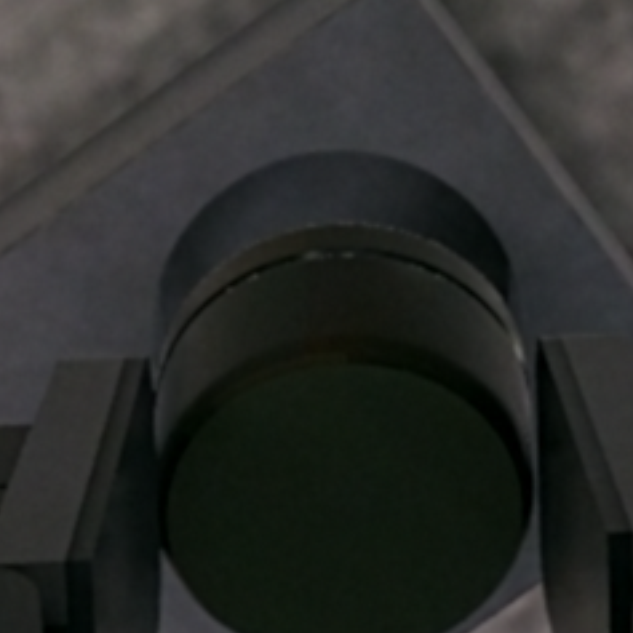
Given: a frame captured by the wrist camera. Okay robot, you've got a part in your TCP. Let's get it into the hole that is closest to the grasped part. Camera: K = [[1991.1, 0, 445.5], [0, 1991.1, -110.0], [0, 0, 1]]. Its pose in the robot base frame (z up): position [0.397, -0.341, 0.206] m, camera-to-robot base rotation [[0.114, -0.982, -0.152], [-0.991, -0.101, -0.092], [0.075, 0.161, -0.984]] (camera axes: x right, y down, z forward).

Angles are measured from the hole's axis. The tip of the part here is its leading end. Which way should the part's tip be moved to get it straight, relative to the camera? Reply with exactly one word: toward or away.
away

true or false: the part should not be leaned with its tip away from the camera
false

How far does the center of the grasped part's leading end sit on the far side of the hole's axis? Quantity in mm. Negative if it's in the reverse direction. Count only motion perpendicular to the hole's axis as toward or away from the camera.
-3

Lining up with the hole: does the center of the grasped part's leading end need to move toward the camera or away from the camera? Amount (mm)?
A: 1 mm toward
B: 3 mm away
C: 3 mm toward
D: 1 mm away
B

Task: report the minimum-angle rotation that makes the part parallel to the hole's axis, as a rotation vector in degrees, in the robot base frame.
[0, 11, 0]

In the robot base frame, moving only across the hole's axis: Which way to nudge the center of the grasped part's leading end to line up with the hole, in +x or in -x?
-x

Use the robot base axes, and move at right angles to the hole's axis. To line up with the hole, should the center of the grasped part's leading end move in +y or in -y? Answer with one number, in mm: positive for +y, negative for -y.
0

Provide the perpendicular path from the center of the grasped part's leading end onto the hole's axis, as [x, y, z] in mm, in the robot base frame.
[-3.2, -0.3, 0.0]
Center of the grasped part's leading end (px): [342, 381]
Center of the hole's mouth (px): [337, 329]
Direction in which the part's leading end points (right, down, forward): [-0.06, -0.34, 0.94]
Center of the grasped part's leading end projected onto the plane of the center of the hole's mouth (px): [337, 297]
